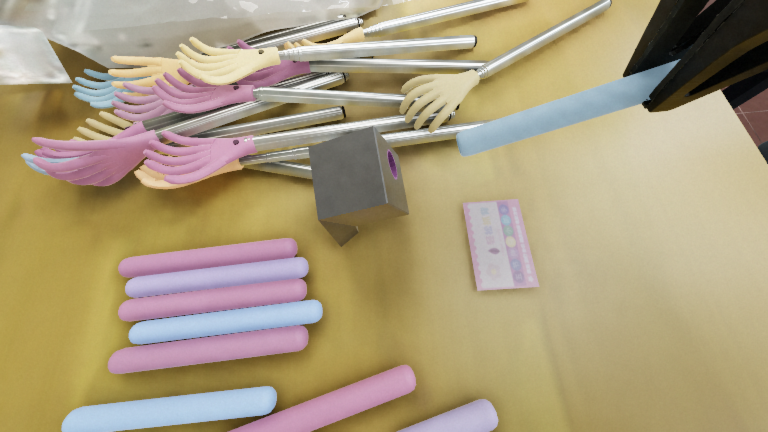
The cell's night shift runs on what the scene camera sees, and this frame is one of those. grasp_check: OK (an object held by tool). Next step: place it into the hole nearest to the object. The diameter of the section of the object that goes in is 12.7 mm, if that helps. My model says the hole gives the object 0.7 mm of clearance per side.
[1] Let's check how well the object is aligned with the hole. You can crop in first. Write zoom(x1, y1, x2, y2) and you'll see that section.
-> zoom(360, 50, 570, 260)
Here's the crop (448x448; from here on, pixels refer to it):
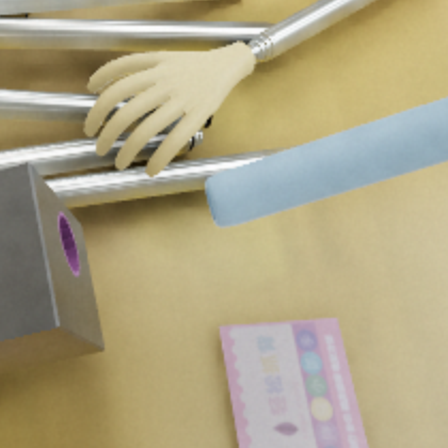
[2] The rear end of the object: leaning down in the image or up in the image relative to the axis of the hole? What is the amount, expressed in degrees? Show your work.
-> Leading end at (210, 204)
30 mm back along its center line: (347, 161)
If it were straight, that would be at (350, 165)
The difference has a component of 5.2 px up in the image
At about 4.68 px/mm, that's 5.2 / 4.68 = 1.1 mm
Its rear end leans asin(1.1 / 30) = 2° that way, so its leading end points down in the image
Final answer: 2° up
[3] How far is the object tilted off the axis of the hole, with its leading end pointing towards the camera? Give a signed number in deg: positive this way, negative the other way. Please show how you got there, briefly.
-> Leading end at (210, 204)
30 mm back along its center line: (347, 161)
If it were straight, that would be at (350, 165)
The difference has a component of 2.1 px farther from the camera
At about 1.21 px/mm, that's 2.1 / 1.21 = 1.7 mm
Its rear end leans asin(1.7 / 30) = 3° that way, so its leading end points closer to the camera
Final answer: 3
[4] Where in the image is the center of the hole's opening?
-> (69, 244)
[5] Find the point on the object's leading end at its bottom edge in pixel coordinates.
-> (217, 229)
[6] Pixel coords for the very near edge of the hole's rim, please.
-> (63, 246)
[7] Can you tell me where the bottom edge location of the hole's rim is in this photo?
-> (76, 273)
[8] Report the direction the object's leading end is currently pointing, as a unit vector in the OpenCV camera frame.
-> [-0.94, 0.26, 0.23]
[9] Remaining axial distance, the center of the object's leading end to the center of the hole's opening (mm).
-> 34.0 mm
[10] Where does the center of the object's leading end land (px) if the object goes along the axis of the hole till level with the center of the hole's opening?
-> (71, 243)
